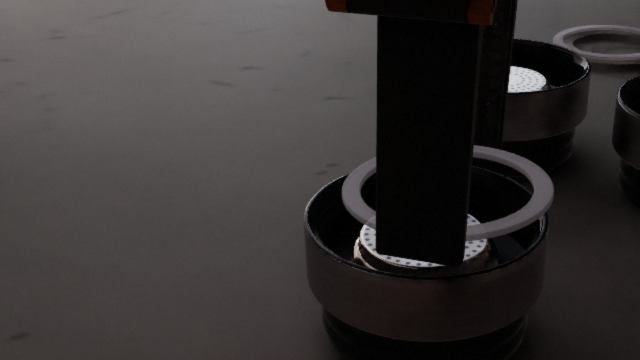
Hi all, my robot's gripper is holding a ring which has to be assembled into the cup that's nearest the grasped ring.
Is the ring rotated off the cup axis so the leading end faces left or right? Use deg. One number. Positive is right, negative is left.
2
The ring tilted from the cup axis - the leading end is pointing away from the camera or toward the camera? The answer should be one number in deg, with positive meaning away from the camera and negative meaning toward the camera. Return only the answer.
-1
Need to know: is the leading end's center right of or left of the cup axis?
right
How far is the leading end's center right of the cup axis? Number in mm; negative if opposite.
6
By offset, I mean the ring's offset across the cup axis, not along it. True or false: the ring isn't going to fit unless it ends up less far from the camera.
True
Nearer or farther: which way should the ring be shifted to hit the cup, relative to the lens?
Nearer
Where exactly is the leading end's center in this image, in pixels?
(445, 191)
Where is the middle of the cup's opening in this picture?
(424, 212)
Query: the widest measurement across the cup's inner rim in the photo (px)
232 px
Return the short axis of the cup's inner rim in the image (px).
112 px
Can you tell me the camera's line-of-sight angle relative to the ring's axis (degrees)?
64°
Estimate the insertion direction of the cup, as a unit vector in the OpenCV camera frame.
[0.04, 0.89, 0.45]
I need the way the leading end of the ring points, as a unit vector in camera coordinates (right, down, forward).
[0.07, 0.90, 0.43]
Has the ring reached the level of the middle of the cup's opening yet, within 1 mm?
no
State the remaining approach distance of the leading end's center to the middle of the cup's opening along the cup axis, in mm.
5 mm
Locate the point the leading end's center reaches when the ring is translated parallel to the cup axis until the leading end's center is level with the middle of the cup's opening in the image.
(445, 206)
